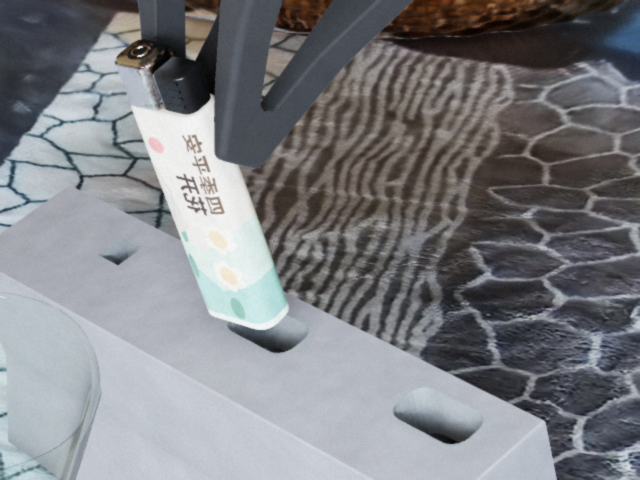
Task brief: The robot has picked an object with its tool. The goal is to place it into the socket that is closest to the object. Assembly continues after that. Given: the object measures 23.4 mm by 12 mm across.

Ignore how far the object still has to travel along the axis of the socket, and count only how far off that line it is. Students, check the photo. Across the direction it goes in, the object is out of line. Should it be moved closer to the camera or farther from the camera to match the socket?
Farther
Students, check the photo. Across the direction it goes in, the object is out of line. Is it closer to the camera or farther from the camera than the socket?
Closer
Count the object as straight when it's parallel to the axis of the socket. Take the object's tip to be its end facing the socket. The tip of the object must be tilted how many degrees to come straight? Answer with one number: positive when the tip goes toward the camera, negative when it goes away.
-2°
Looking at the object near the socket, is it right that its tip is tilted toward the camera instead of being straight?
Yes
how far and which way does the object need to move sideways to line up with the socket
3.4 mm right
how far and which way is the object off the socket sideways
3.4 mm left
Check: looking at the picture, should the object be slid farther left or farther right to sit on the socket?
Farther right
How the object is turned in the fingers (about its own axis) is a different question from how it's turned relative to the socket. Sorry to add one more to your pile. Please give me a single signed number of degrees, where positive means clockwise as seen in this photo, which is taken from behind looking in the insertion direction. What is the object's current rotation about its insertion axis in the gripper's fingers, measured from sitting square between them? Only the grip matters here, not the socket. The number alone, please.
-7
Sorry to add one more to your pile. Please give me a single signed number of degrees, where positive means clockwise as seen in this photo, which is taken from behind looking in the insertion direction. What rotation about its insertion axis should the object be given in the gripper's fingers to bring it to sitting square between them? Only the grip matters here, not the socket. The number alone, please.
7
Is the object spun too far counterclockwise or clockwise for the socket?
Counterclockwise
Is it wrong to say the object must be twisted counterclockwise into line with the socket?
Yes
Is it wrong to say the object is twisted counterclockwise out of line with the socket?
No
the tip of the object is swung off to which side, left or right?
right
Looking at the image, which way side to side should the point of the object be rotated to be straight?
Left
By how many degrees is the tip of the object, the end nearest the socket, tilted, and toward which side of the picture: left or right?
3° to the right
